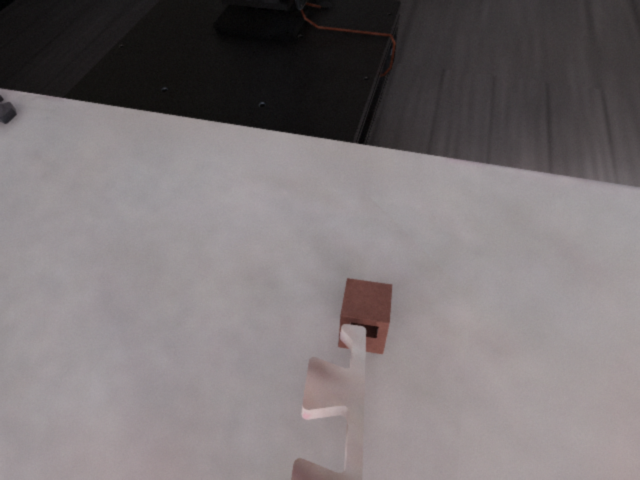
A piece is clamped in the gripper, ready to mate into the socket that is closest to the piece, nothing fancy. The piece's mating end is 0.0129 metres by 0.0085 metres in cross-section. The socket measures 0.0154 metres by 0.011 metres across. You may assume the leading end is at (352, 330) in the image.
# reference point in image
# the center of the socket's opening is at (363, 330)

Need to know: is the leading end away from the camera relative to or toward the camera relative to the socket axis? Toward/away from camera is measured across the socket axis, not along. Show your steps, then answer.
Leading end at (352, 330), socket at (363, 330)
Gap along the axis ≈ 6.5 mm
Pushed straight in, it lands at (354, 320)
Its miss has a component of 8.7 px toward the camera
Scale that way ≈ 1.1 px/mm
Offset = 8.7 / 1.1 = 7.9 mm
Final answer: Toward
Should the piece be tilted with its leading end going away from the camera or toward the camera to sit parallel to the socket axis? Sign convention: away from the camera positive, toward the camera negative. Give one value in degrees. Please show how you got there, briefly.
If it were straight, the piece would be seen about 55° from end-on
It's seen about 52° from end-on
Its rear end leans 55 - 52 = 3° toward the camera, so its leading end points away from the camera
Final answer: -3
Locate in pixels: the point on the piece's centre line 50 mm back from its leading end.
(347, 422)
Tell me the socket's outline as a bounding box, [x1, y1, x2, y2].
[349, 322, 378, 338]
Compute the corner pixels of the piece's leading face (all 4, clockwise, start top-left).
(342, 323), (365, 326), (363, 336), (340, 333)
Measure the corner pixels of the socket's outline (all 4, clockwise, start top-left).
(350, 322), (378, 326), (376, 338), (349, 334)
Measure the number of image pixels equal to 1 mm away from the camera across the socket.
1.1
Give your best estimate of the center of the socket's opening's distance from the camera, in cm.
23.3 cm
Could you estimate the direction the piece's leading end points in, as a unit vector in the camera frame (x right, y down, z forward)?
[0.10, -0.63, 0.77]
